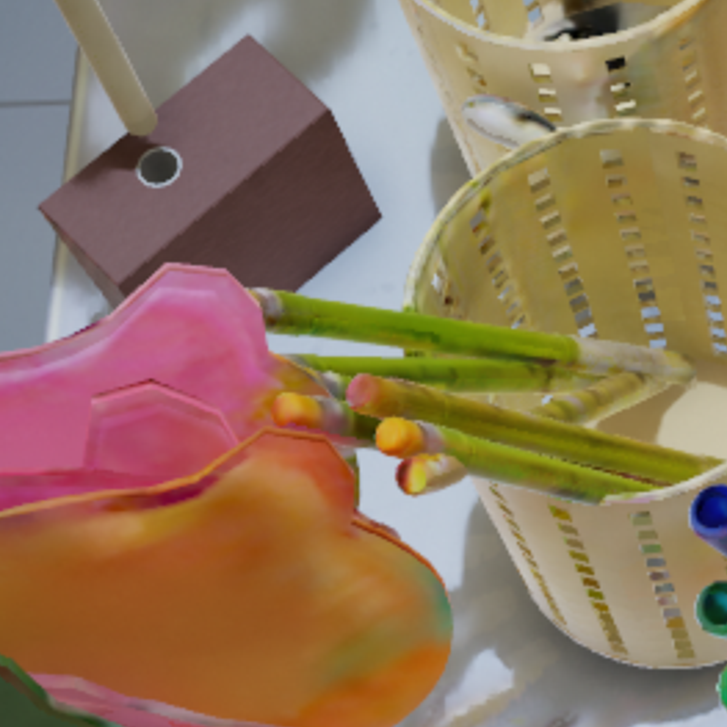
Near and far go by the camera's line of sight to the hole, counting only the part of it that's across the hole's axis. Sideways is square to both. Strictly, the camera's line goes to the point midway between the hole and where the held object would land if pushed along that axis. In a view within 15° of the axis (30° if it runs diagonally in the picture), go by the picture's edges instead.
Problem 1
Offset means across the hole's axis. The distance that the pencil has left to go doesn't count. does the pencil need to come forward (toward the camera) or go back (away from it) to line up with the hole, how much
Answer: forward, 2.7 mm
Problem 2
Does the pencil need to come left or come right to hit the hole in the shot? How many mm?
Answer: Left, 1.9 mm
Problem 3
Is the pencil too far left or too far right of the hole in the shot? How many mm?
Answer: Right, 1.9 mm
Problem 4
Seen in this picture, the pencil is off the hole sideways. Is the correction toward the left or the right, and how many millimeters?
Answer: Toward the left, 1.9 mm
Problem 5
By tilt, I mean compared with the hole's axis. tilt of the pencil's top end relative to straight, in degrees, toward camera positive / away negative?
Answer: -3°
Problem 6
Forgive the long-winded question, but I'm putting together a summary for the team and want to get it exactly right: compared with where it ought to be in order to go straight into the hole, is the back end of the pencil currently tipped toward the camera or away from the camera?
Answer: Away
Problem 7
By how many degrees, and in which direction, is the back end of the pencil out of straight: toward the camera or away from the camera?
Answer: 3°, away from the camera
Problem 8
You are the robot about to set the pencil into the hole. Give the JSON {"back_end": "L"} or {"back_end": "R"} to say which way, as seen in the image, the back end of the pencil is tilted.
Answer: {"back_end": "R"}
